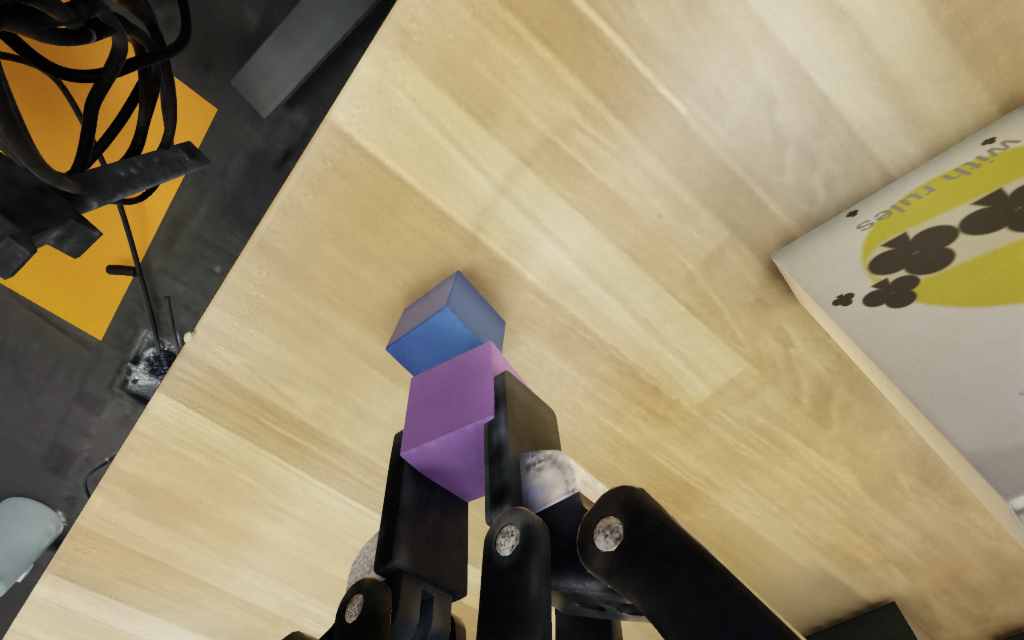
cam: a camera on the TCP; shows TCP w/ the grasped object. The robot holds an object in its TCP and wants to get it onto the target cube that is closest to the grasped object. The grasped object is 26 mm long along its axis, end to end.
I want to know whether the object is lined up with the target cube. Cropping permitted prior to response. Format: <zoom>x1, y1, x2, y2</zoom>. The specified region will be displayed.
<zoom>340, 170, 640, 470</zoom>
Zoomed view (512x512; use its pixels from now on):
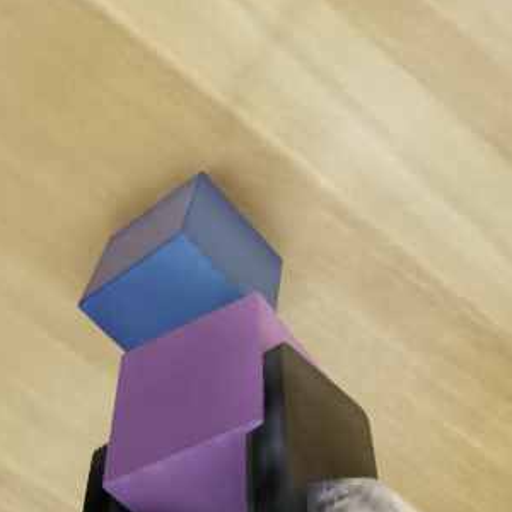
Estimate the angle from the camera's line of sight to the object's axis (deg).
46
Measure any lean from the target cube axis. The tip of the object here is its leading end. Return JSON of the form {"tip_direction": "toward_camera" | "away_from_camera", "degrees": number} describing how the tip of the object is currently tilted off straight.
{"tip_direction": "toward_camera", "degrees": 7}
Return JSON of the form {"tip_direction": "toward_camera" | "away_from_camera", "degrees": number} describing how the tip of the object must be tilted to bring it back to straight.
{"tip_direction": "away_from_camera", "degrees": 7}
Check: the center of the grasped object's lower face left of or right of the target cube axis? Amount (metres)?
0.0111 m right
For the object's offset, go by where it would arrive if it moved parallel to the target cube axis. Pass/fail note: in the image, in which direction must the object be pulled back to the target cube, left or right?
Left
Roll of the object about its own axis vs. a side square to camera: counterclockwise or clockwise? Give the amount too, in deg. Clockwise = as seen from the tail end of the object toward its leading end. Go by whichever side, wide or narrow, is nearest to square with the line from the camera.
33 degrees counterclockwise
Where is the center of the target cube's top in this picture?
(175, 319)
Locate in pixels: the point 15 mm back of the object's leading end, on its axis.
(230, 444)
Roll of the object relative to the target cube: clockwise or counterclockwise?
Clockwise
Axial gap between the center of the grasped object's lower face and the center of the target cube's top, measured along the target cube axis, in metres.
0.0156 m
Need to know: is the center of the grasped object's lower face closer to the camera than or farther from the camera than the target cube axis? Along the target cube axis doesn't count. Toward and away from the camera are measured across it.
Closer
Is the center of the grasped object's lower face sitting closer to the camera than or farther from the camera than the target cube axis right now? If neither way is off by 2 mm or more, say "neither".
Closer
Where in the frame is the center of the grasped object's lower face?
(231, 370)
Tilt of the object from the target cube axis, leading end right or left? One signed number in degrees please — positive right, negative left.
-7
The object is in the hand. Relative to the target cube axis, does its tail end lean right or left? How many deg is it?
7 degrees right
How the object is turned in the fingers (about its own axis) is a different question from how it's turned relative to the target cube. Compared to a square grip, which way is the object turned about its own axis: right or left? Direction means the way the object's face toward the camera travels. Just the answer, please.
Right
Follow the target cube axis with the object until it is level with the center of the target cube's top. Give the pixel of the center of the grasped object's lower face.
(241, 316)
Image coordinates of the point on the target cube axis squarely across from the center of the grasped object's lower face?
(160, 373)
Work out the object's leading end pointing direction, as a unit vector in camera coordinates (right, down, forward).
[-0.05, -0.63, 0.78]
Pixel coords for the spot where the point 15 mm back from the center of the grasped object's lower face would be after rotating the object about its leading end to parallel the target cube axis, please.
(220, 433)
